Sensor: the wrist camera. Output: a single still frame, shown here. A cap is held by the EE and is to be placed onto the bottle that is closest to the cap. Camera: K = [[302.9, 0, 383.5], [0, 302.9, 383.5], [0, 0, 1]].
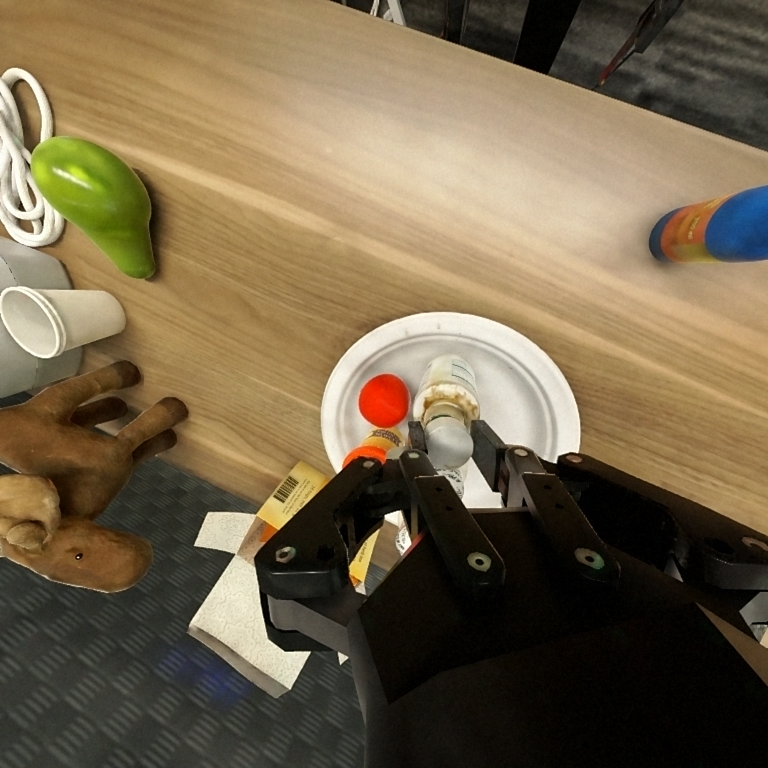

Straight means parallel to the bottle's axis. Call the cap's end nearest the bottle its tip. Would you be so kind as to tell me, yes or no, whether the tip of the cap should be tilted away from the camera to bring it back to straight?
No
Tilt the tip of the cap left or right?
Right
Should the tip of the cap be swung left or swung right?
It should be swung right.
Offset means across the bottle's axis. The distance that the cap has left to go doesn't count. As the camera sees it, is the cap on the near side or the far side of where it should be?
the far side
